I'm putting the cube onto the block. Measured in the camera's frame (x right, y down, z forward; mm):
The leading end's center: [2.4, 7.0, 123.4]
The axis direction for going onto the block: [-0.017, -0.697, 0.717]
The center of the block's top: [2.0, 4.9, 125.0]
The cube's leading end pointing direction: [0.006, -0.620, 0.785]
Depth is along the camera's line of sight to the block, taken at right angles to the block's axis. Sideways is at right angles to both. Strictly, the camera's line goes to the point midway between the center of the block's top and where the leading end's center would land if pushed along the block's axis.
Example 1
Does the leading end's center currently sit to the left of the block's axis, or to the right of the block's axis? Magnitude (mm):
0.3 mm right
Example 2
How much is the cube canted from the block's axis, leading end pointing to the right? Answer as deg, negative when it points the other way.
+1
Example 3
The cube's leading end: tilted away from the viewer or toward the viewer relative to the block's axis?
away
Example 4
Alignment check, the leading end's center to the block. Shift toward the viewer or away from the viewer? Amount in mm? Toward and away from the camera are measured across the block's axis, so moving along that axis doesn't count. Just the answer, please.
0.4 mm toward
